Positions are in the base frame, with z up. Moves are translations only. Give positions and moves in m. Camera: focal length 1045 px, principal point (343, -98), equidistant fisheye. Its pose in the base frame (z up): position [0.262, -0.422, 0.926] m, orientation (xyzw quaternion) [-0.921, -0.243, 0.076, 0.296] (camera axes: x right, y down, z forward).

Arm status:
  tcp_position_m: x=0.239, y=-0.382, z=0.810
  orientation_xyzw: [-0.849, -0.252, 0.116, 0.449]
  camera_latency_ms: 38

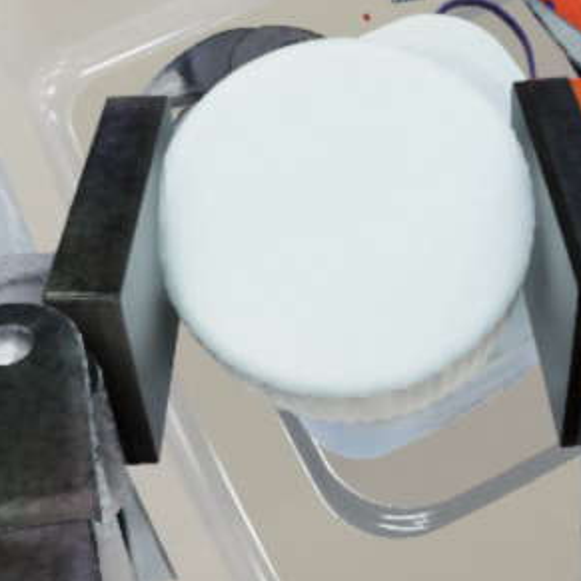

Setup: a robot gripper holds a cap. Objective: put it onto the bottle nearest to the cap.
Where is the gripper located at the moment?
x=0.239, y=-0.382, z=0.810
